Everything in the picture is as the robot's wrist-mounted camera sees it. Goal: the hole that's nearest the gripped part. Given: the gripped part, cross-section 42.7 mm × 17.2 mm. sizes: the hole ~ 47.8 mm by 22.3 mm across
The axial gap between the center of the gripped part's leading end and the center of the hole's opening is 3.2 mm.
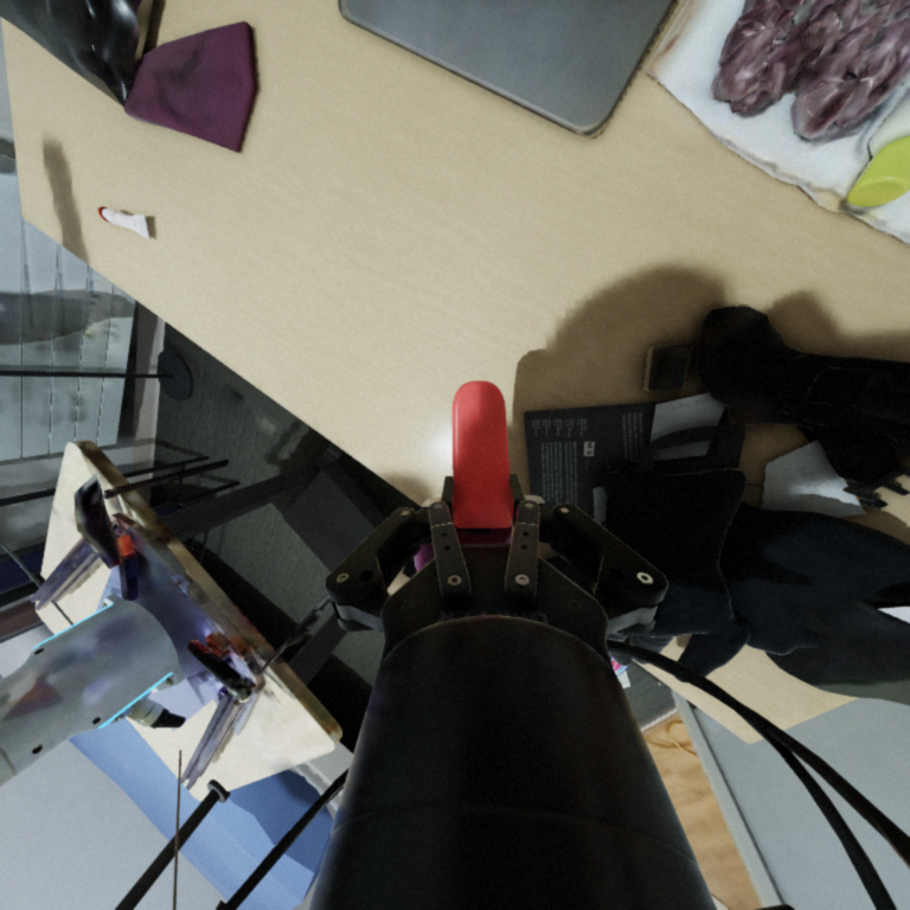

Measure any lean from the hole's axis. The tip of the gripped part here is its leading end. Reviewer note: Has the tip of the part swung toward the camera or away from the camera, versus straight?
The tip has swung 4° away from the camera.
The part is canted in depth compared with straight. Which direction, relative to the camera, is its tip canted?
Away from the camera
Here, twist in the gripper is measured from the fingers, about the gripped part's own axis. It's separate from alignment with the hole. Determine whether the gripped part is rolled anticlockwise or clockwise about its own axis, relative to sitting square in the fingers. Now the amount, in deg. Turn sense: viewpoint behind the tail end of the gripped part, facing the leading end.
1° clockwise
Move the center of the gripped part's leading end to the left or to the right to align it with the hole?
Left
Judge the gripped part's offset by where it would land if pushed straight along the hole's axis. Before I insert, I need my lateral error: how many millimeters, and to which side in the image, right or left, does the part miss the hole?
16.2 mm, right
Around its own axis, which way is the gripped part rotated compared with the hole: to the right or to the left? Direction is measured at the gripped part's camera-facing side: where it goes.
Right
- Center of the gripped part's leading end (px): (482, 522)
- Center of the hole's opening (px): (461, 523)
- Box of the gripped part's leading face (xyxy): [455, 515, 510, 528]
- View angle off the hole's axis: 61°
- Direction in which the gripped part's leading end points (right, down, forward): [0.06, 0.94, 0.32]
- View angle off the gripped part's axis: 57°
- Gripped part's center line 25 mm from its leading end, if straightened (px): (482, 492)
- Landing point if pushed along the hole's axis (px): (482, 525)
